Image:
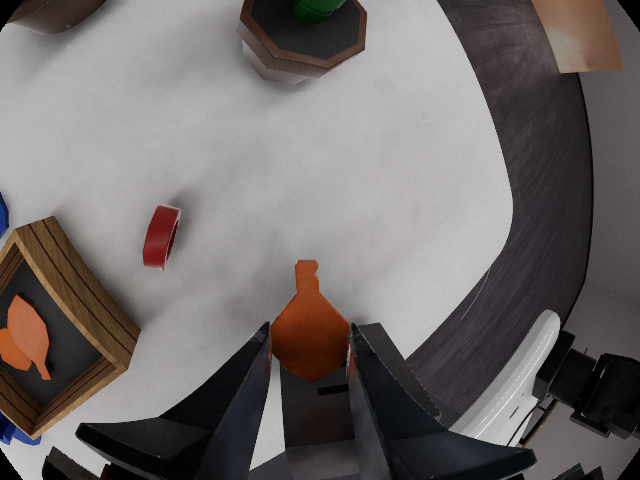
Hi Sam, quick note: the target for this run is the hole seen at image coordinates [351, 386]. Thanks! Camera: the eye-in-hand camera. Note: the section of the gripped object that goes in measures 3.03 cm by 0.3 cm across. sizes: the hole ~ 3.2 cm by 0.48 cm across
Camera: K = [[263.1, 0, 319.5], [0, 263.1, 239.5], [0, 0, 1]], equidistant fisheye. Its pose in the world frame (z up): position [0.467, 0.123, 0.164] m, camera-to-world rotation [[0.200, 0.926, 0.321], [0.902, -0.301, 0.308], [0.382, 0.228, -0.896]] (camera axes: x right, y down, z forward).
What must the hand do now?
Twist the gripped object 8° counterclockwise, as seen from its tail end. Shift the gripped object 1.76 cm right and 0.23 cm away from the camera. Then guide it straight in.
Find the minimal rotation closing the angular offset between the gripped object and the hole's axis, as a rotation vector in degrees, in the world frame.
[0, -1, 0]
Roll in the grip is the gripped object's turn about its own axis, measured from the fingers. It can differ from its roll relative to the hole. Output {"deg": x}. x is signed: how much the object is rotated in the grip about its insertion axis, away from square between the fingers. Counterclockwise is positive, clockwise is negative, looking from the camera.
{"deg": 2}
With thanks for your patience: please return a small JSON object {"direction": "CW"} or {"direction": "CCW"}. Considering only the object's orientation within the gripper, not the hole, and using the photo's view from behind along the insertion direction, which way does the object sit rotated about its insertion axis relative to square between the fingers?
{"direction": "CCW"}
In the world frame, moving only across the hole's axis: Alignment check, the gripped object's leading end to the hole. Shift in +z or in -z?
+z
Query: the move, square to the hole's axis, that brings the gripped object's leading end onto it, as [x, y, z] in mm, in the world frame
[3.0, 16.7, 5.1]
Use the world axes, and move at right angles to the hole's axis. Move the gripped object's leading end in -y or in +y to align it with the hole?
+y
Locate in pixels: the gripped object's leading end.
(312, 381)
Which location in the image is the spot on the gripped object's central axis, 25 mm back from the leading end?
(310, 338)
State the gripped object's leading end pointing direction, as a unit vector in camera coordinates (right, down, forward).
[0.03, 0.96, 0.27]
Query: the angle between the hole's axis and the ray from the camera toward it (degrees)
43
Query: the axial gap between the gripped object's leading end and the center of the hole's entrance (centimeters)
0.66
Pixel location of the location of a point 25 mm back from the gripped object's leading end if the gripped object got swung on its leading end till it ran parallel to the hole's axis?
(309, 337)
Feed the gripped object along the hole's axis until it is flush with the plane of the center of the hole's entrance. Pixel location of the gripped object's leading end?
(313, 390)
